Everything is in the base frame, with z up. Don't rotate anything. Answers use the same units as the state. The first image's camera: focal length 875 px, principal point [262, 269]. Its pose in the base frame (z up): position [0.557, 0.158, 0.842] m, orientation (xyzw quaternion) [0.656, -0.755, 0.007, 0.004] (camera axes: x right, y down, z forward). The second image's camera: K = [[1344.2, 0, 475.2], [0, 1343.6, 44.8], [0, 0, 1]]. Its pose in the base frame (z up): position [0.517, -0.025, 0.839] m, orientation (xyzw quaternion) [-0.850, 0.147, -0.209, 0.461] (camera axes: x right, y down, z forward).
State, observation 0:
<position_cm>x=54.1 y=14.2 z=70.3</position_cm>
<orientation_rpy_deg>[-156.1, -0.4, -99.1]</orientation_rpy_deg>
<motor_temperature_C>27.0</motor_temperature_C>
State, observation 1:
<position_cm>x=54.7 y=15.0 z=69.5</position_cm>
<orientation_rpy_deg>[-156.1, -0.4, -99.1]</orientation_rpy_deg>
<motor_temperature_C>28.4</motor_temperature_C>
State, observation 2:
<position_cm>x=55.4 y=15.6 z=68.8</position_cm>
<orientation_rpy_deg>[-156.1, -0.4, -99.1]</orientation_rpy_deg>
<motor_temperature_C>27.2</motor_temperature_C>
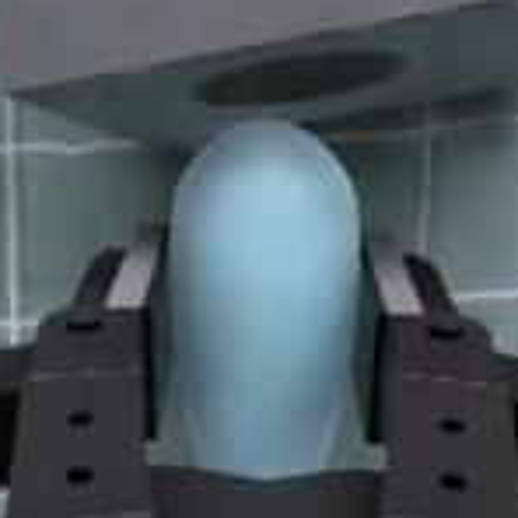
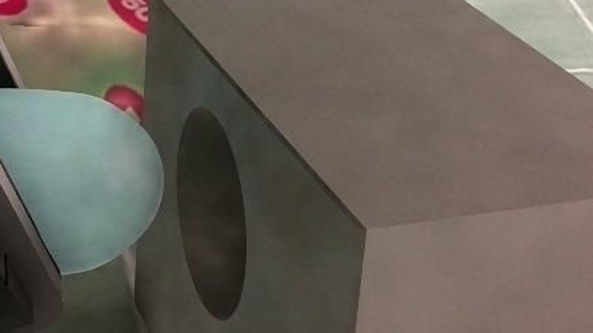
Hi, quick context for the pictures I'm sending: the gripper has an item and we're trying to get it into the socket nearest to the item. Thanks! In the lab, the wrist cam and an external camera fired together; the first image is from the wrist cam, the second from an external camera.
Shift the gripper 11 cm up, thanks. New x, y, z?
x=55.4 y=15.6 z=79.8
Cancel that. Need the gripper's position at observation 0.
x=54.1 y=14.2 z=70.3
